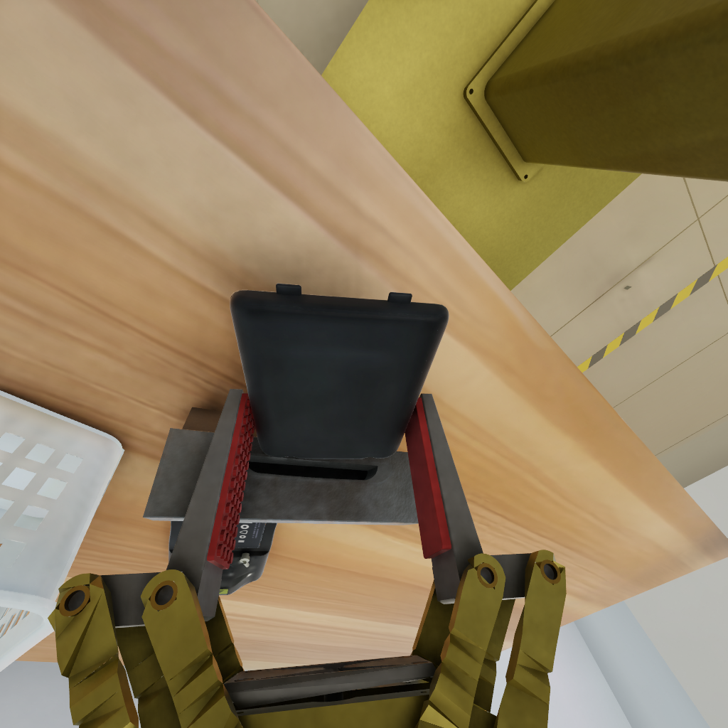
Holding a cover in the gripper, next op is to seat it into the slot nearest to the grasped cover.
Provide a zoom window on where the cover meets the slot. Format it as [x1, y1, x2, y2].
[180, 240, 560, 620]
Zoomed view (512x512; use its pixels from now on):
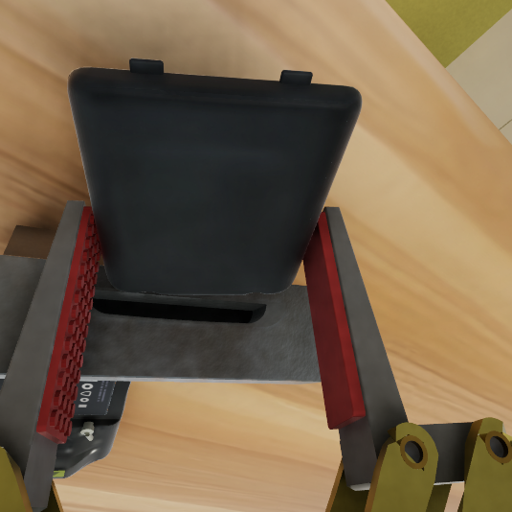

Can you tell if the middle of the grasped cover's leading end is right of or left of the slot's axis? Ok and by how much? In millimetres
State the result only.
Right, 4.6 mm

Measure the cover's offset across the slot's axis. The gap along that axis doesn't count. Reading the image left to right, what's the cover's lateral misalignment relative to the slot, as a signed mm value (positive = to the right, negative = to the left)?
+4.6 mm
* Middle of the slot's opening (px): (182, 308)
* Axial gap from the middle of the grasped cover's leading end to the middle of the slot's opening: 9.6 mm

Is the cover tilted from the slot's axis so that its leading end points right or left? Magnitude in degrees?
Right, 14°

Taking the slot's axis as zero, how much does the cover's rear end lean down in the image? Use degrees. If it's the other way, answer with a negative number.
-15

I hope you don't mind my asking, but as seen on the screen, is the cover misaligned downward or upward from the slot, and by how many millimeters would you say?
Upward, 5.4 mm
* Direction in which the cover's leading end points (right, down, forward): [-0.12, 0.70, 0.71]
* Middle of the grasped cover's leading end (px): (202, 288)
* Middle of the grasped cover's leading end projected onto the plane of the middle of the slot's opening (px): (195, 294)
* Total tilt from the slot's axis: 21°
